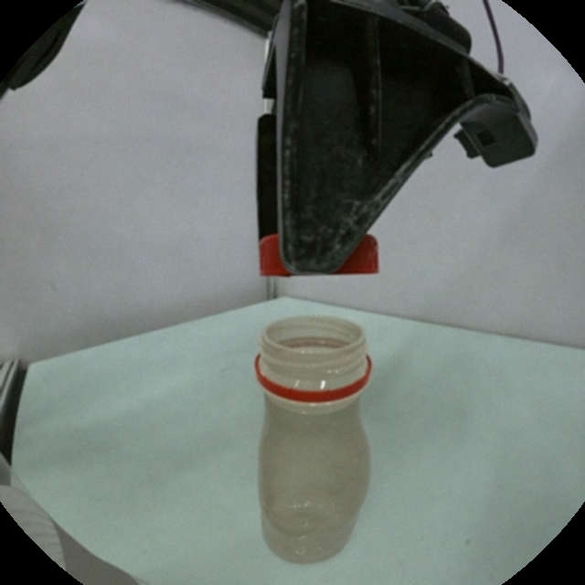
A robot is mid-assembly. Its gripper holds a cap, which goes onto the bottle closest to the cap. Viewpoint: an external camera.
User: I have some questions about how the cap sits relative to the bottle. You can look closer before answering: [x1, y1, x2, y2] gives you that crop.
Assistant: [200, 180, 400, 380]
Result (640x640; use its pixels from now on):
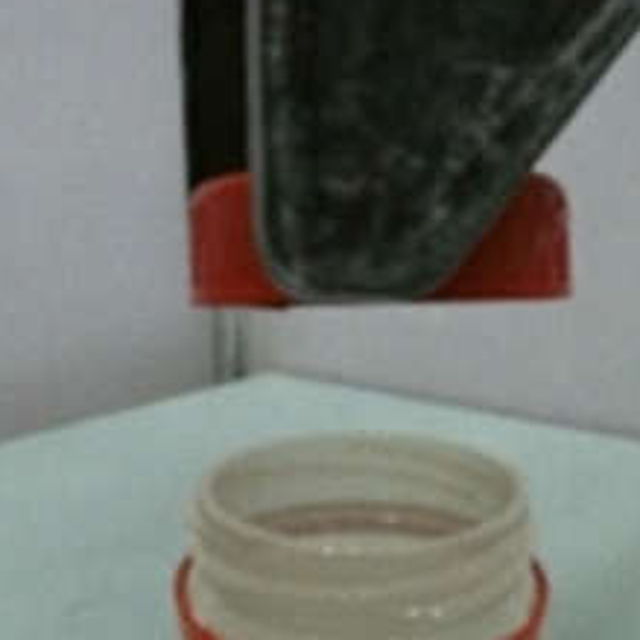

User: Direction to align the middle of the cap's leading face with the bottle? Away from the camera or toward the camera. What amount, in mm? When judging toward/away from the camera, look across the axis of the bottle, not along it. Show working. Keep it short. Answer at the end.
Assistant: Bottom at [381, 300], bottle at [363, 478]
Gap along the axis ≈ 17.5 mm
Pushed straight on, it lands at [379, 459]
Its miss has a component of 20.0 px away from the camera
Scale that way ≈ 3.2 px/mm
Offset = 20.0 / 3.2 = 6.2 mm
Final answer: toward, 6.2 mm

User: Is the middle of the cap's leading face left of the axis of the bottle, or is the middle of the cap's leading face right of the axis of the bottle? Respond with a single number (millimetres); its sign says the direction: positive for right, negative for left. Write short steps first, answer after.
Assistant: Bottom at [381, 300], bottle at [363, 478]
Gap along the axis ≈ 17.5 mm
Pushed straight on, it lands at [379, 459]
Its miss has a component of 15.4 px right
Scale that way ≈ 9.4 px/mm
Offset = 15.4 / 9.4 = 1.6 mm
Final answer: 1.6

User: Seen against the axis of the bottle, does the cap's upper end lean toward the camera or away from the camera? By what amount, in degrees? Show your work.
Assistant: If it were straight, the cap would be seen about 82° from end-on
It's seen about 89° from end-on
Its upper end leans 89 - 82 = 7° away from the camera, so its bottom points toward the camera
Final answer: away, 7°

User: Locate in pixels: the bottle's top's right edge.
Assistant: [530, 479]

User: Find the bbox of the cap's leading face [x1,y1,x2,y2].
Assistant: [189, 296, 573, 307]

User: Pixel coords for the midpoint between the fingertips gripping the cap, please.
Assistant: [384, 282]

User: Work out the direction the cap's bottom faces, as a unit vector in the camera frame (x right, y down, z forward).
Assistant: [0.03, 1.00, 0.09]

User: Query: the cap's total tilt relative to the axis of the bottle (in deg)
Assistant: 7°
